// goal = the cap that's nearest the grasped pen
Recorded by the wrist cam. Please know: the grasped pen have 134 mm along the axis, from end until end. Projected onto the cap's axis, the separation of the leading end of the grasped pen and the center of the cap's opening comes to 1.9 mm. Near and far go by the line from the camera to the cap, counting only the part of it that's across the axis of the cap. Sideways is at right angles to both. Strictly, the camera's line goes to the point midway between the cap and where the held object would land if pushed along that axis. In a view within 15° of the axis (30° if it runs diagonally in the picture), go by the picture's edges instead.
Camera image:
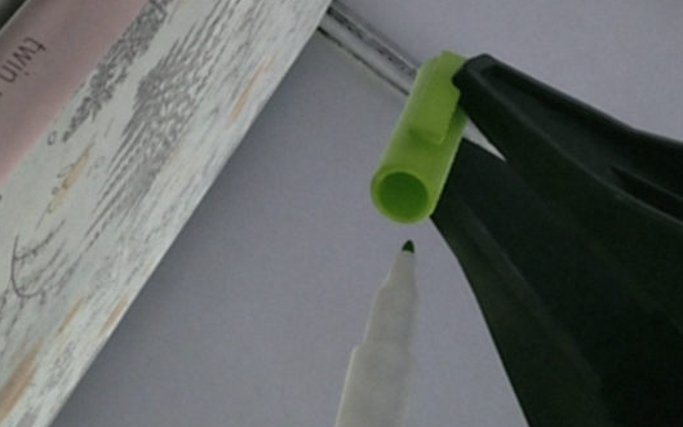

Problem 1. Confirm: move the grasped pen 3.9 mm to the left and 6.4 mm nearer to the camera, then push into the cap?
Not yet. Swing the grasped pen's back end 8° to the left and 16° nearer to the camera, pivoting on its leading end. Then make that move, and push it straight in.
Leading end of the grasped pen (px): (410, 240)
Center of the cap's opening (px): (402, 195)
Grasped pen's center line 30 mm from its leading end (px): (377, 394)
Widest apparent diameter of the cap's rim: 52 px
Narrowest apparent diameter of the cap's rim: 43 px
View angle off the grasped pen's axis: 52°
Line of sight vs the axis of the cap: 33°
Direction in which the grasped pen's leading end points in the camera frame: [0.13, -0.86, 0.49]
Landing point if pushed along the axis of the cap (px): (412, 234)
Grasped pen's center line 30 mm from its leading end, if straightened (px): (365, 355)
